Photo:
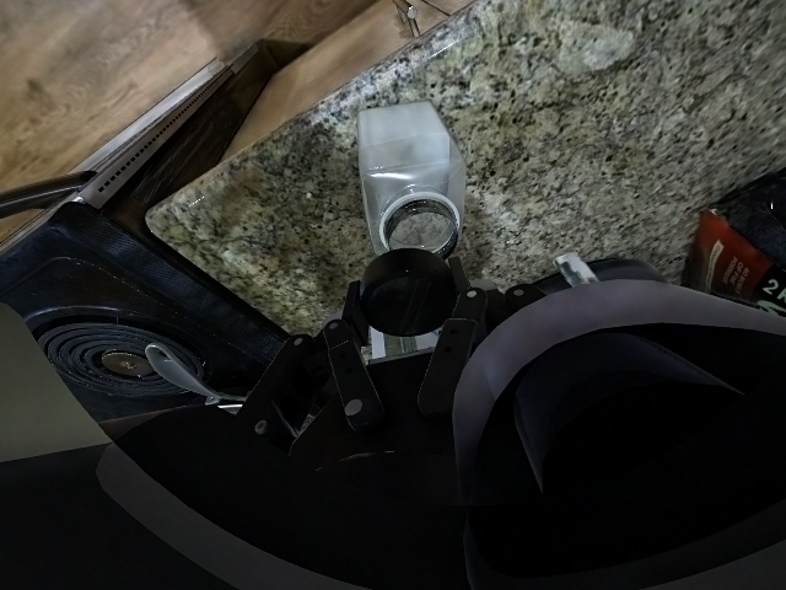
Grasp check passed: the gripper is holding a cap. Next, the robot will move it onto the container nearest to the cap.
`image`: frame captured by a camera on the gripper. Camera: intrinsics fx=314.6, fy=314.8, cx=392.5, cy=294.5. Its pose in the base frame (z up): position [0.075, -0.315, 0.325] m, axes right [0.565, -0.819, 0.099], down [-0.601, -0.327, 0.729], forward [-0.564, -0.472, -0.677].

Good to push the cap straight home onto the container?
Not yet. Swing the cap's rear end 3° right and 3° away from the camera, pivoting on its leading end. Move the cap 0.0161 m right and 0.0017 m towards the camera. Then slide it straight on.
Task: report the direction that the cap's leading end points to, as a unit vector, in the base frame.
[0.00, -0.07, -1.00]
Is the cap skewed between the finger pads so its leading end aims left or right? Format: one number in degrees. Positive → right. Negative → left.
0
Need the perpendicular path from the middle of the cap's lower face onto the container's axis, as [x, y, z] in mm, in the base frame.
[12.9, -9.7, 0.0]
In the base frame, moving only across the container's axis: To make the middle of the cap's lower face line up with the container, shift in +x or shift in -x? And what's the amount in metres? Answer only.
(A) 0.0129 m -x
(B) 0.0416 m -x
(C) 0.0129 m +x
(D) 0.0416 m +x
C
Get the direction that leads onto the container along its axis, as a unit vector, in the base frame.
[0.00, 0.00, -1.00]
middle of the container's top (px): (423, 243)
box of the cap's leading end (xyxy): [360, 247, 452, 314]
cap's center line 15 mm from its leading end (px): (408, 302)
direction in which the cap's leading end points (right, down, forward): [-0.04, -0.71, 0.71]
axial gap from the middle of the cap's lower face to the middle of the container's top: 0.0317 m
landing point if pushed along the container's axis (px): (400, 250)
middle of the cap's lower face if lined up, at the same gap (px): (432, 276)
